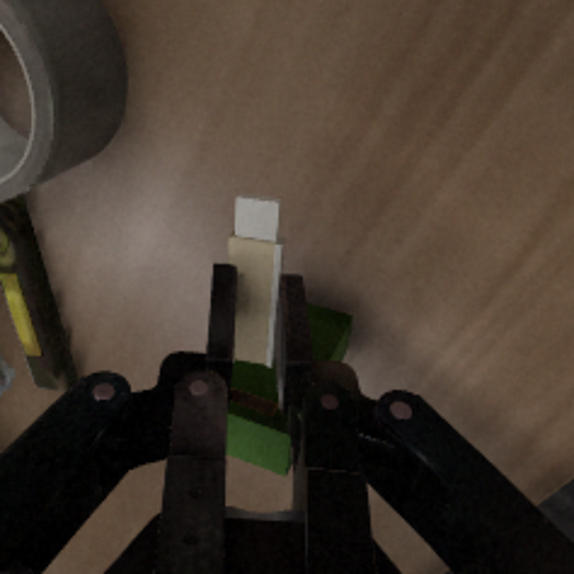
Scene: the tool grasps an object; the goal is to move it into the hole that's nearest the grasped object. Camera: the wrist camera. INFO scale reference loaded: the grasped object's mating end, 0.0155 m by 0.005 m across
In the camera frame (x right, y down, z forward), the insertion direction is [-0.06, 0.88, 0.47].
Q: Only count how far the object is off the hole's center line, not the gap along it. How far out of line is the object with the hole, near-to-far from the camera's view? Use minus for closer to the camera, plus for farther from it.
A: -4 mm

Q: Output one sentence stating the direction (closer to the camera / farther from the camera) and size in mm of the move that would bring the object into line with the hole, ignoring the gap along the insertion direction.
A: Move it 4 mm farther from the camera.
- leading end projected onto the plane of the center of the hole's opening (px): (244, 409)

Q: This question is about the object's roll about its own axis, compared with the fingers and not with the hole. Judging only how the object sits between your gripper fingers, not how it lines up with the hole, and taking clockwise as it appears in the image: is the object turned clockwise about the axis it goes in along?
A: Yes

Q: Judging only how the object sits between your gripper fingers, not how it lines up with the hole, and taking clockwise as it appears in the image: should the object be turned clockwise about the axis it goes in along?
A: No
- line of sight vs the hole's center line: 48.2°
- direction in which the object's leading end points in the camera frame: [-0.04, 0.87, 0.49]
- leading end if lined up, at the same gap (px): (255, 351)

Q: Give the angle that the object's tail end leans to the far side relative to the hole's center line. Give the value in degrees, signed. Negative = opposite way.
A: -1.4

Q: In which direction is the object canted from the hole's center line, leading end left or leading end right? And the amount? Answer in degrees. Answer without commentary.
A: 1.3° right

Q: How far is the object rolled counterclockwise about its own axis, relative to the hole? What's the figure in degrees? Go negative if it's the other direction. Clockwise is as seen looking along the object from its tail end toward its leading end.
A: 10.4

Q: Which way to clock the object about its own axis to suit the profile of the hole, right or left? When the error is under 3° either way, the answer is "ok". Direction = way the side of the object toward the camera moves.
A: left
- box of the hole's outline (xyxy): [226, 389, 275, 414]
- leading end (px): (249, 358)
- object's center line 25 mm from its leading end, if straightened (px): (255, 291)
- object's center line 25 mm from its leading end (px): (253, 292)
